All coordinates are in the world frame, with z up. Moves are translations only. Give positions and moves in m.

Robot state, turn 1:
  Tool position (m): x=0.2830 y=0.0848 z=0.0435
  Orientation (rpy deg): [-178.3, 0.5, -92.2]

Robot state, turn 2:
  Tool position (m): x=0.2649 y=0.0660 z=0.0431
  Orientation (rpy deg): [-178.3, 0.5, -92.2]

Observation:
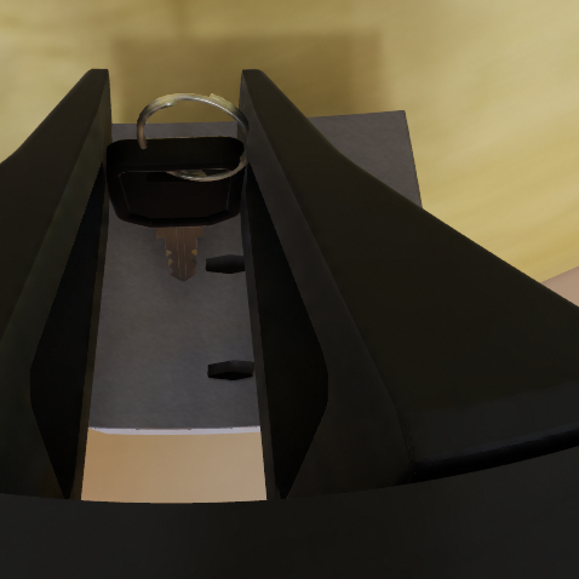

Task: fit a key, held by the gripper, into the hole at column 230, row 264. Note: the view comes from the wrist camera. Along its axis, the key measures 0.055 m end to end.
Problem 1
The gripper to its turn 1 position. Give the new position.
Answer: x=0.2830 y=0.0848 z=0.0435
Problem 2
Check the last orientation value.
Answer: [-178.3, 0.5, -92.2]
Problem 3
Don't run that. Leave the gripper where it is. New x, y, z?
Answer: x=0.2649 y=0.0660 z=0.0431
